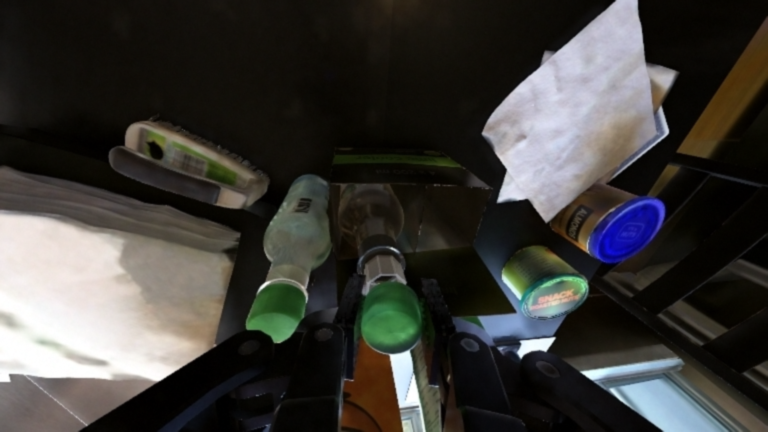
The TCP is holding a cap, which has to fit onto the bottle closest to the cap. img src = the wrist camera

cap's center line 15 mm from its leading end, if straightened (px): [398, 333]
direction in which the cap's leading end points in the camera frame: [0.03, -0.30, 0.95]
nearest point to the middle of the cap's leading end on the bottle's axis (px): [387, 297]
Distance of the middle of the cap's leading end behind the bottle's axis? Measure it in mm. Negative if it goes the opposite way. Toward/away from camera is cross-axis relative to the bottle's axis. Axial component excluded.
5.1
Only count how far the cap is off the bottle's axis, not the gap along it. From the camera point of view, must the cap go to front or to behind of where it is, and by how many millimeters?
To front, 5.1 mm
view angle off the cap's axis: 39°
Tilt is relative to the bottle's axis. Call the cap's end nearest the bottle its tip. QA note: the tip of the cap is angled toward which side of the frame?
Right
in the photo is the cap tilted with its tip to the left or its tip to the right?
right
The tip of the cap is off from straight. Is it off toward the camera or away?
away
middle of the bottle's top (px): [386, 288]
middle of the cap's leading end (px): [391, 304]
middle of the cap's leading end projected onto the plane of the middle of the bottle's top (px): [389, 295]
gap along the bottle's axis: 5.5 mm
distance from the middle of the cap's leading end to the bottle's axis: 5.2 mm
